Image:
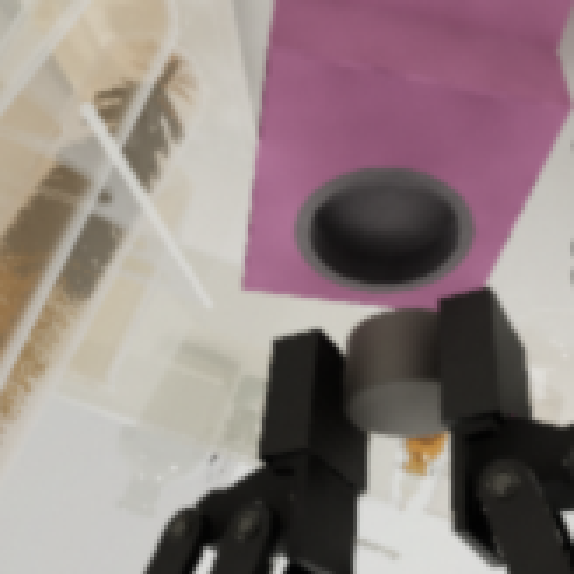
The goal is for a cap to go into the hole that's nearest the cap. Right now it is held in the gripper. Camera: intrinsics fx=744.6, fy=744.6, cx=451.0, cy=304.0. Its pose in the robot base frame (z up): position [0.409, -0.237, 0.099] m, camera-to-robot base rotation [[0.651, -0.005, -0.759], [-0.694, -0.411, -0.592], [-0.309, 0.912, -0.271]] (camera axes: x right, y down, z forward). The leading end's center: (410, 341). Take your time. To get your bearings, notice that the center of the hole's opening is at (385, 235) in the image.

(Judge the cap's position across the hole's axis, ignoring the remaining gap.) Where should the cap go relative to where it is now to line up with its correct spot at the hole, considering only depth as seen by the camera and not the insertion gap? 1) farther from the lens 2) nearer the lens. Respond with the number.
2

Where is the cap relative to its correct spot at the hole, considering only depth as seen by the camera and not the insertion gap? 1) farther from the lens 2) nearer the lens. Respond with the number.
1

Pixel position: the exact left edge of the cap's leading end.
(345, 342)

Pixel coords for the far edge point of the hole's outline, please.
(387, 284)

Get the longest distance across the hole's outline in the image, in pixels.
151 px

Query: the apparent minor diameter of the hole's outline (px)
105 px

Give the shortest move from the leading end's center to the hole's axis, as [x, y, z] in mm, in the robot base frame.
[-0.1, 5.0, 0.0]

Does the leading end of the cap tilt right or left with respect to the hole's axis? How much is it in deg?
right, 1 degree

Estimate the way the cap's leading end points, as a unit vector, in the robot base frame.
[-0.45, 0.04, -0.89]

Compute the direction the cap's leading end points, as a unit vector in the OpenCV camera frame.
[-0.04, -0.83, 0.56]

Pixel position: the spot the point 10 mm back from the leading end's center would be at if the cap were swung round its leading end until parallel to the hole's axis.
(412, 395)

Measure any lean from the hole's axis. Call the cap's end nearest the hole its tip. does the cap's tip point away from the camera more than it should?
no

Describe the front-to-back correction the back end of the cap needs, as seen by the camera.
Leaning toward the camera

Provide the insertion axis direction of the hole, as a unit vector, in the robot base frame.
[-0.51, 0.00, -0.86]

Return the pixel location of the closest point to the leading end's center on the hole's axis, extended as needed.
(387, 329)

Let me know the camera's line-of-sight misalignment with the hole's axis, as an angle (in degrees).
46 degrees

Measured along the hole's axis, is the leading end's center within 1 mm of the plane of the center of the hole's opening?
no
